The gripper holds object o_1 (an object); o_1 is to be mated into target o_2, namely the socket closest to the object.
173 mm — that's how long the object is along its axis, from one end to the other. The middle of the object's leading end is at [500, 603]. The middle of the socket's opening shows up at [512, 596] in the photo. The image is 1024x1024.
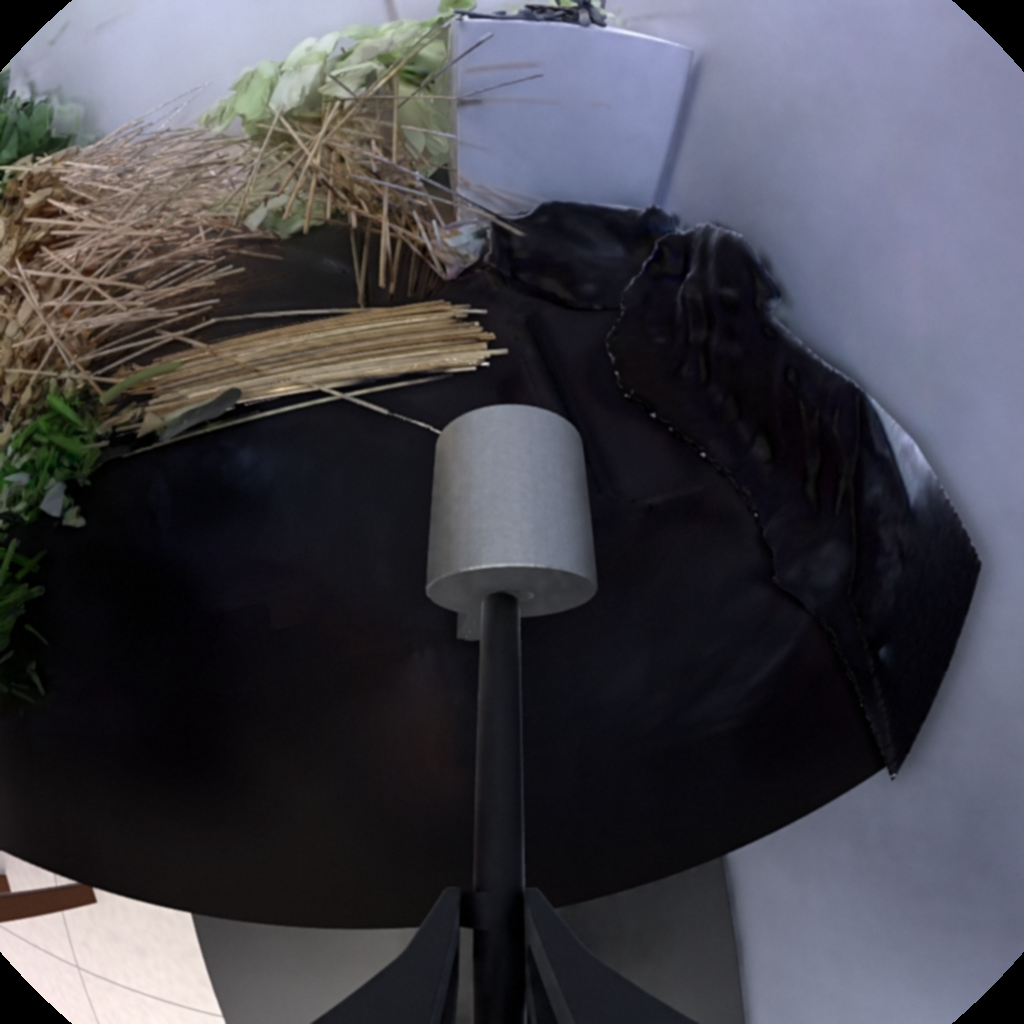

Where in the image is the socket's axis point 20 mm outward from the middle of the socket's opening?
[513, 655]
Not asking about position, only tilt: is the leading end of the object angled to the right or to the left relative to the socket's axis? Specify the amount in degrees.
1° right
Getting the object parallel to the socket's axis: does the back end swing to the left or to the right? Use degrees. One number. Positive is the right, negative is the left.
1
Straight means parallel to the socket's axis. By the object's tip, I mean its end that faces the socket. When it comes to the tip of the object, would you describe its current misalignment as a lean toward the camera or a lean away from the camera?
Away
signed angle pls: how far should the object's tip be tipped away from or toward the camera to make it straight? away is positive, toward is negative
-19°
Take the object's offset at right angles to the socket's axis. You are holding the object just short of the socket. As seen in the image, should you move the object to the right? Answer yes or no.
Yes
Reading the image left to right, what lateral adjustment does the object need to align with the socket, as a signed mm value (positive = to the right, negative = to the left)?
+3.8 mm
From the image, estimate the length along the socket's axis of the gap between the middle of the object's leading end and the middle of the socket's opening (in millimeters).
2.4
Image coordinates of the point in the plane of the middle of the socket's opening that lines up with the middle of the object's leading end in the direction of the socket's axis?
[500, 596]
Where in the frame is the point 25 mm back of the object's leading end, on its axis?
[499, 670]
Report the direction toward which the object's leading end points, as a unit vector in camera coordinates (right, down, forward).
[0.00, -0.68, 0.73]
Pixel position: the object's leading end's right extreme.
[519, 603]
